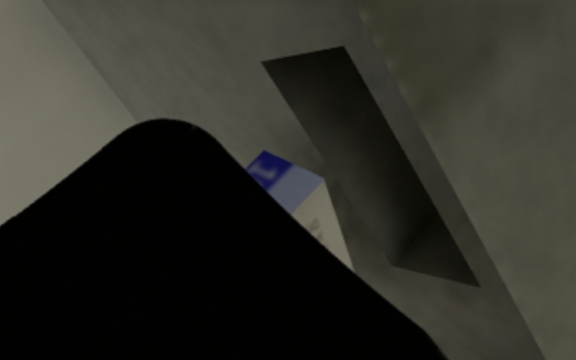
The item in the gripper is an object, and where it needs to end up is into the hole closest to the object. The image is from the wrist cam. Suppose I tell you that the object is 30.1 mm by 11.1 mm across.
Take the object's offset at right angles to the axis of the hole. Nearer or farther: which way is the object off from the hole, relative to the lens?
Farther

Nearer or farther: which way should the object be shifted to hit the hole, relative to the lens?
Nearer

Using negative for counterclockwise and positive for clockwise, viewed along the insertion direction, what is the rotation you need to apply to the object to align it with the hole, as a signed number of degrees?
-23°

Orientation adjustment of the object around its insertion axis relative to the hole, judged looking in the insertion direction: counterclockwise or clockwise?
counterclockwise

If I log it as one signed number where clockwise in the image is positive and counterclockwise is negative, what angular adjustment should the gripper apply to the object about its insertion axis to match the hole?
-23°
